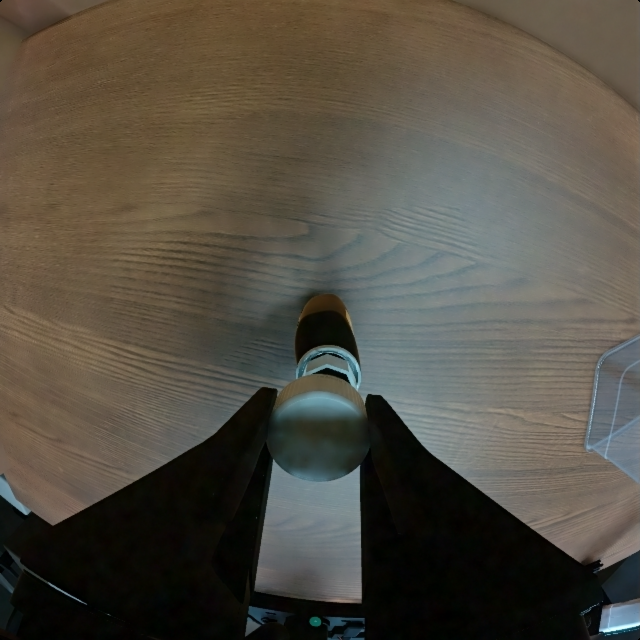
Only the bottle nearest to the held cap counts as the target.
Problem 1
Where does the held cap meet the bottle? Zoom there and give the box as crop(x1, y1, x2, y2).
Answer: crop(250, 320, 420, 490)
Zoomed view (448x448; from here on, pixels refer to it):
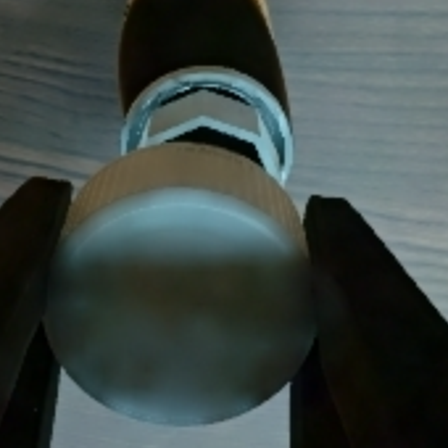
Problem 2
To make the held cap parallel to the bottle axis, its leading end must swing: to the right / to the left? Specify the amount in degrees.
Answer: 0 degrees
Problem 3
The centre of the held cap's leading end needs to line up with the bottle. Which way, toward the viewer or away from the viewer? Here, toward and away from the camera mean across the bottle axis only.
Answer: Away
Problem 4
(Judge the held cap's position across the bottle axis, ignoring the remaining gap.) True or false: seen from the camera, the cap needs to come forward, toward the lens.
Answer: False
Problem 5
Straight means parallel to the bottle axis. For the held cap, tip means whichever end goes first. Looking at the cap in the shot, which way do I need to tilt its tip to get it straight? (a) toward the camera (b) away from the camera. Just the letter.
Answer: a
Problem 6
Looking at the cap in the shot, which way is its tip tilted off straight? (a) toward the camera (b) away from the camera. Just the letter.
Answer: b
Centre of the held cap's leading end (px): (182, 258)
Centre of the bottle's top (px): (205, 188)
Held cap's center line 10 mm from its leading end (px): (180, 296)
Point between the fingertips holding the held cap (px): (183, 235)
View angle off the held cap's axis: 25 degrees
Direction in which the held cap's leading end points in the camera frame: [0.02, -0.11, 0.99]
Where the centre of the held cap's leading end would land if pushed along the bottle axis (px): (189, 157)
